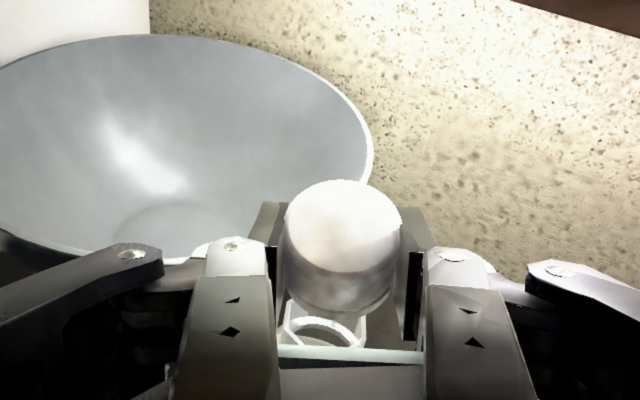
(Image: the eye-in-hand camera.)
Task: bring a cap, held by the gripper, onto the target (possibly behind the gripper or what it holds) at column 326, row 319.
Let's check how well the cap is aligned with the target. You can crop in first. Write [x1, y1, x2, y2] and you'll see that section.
[200, 150, 450, 400]
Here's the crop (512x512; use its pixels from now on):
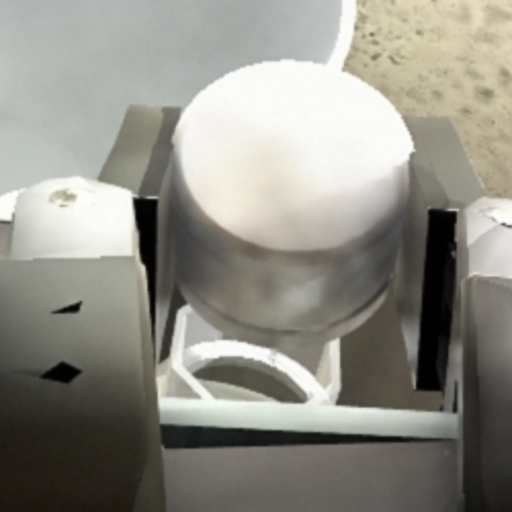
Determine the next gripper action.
Tilt the cap's tail end 5 degrees right and 16 degrees away from the camera, pivoting on its leading end. Move the cap 2.1 mm towards the camera. Then slide it straight on.
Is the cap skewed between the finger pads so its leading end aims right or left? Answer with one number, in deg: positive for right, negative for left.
0
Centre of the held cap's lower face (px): [284, 241]
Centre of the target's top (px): [258, 347]
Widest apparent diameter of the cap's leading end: 232 px
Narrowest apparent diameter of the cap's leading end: 203 px
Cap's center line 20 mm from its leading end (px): [291, 162]
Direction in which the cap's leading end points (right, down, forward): [-0.02, 0.59, 0.81]
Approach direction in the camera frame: [-0.16, 0.77, 0.62]
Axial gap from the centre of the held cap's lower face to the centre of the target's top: 20.4 mm
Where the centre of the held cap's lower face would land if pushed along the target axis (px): [259, 336]
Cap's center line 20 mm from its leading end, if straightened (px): [313, 132]
